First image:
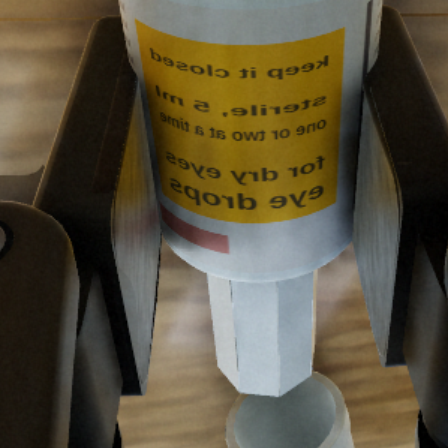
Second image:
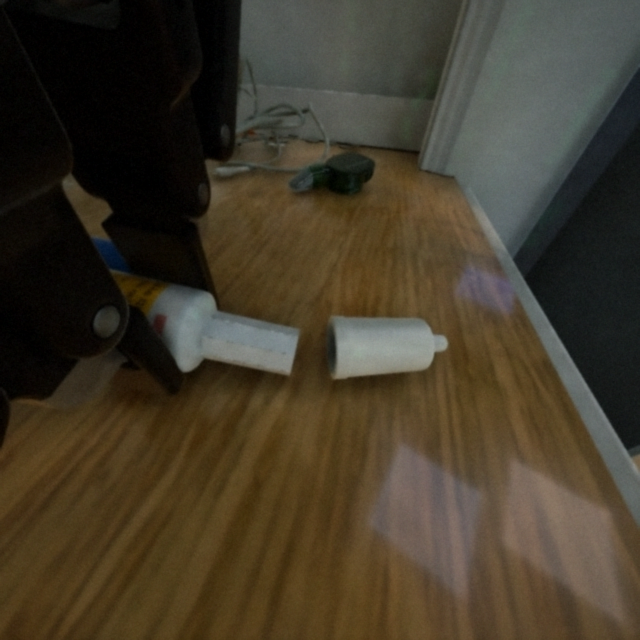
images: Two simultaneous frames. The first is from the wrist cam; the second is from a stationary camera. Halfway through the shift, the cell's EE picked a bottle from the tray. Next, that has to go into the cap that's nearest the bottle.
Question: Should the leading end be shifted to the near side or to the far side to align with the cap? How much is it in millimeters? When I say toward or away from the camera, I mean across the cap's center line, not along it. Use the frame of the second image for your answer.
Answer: Near side, 2.7 mm
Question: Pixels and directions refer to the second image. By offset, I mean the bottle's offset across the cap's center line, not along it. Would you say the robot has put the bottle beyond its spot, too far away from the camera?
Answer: Yes
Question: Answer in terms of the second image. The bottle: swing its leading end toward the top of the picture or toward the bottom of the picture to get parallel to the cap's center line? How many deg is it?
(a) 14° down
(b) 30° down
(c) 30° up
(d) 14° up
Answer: d
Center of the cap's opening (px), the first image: (284, 417)
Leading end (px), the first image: (267, 354)
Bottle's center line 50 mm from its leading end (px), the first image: (255, 65)
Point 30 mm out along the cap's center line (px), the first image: (230, 278)
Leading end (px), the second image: (294, 352)
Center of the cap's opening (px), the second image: (331, 347)
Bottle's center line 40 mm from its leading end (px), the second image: (166, 324)
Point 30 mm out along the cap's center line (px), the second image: (232, 351)
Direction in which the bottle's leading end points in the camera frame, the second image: [0.97, 0.22, 0.08]
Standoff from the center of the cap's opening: 11.3 mm
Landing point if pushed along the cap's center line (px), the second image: (329, 351)
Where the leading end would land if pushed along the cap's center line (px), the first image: (284, 401)
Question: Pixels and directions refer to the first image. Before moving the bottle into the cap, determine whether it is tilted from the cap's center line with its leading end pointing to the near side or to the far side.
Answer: Far side
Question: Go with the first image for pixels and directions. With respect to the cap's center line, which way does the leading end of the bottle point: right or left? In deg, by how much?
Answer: Left, 11°
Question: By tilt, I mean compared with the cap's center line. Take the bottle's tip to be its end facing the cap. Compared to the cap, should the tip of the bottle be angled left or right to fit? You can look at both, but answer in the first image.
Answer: Right.
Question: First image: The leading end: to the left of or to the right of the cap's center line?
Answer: Right
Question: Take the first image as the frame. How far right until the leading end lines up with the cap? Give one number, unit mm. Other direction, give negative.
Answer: -0.9
